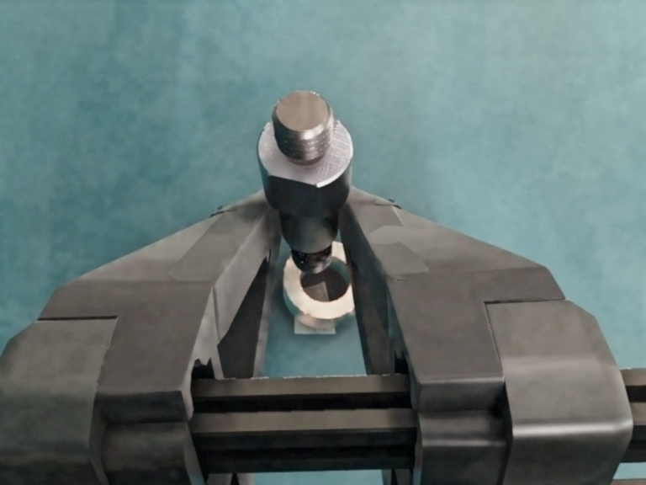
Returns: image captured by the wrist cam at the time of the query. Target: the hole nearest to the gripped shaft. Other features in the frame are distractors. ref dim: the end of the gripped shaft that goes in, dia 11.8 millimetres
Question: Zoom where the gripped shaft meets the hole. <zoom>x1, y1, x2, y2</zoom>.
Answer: <zoom>220, 180, 390, 350</zoom>
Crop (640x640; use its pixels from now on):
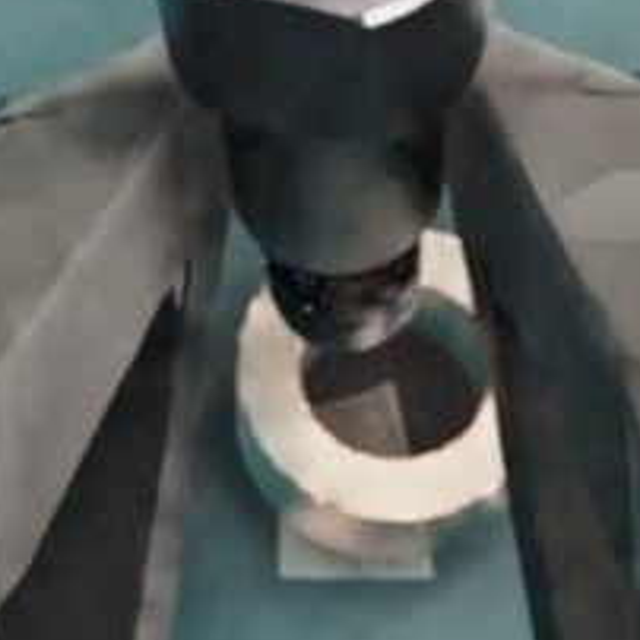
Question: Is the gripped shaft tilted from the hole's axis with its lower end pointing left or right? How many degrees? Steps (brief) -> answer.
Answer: Lower end at (346, 290)
30 mm back along its center line: (333, 98)
If it were straight, that would be at (366, 100)
The difference has a component of 33.2 px left
At about 15.43 px/mm, that's 33.2 / 15.43 = 2.2 mm
Its top leans asin(2.2 / 30) = 4° that way, so its lower end points right
So: 4° right
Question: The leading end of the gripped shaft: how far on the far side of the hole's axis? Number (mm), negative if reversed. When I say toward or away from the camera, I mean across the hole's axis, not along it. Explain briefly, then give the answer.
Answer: Lower end at (346, 290), hole at (394, 368)
Gap along the axis ≈ 7.8 mm
Pushed straight in, it lands at (342, 330)
Its miss has a component of 29.9 px away from the camera
Scale that way ≈ 11.62 px/mm
Offset = 29.9 / 11.62 = 2.6 mm
So: 2.6
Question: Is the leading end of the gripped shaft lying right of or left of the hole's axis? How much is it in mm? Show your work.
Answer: Lower end at (346, 290), hole at (394, 368)
Gap along the axis ≈ 7.8 mm
Pushed straight in, it lands at (342, 330)
Its miss has a component of 57.1 px left
Scale that way ≈ 12.61 px/mm
Offset = 57.1 / 12.61 = 4.5 mm
So: 4.5 mm left
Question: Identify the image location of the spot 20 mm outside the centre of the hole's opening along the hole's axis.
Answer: (412, 261)
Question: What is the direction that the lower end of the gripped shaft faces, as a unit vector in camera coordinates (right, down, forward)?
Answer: [0.01, 0.44, 0.90]
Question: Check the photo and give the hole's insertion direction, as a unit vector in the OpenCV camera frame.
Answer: [-0.06, 0.43, 0.90]
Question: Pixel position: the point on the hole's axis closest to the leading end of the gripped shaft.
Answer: (401, 328)
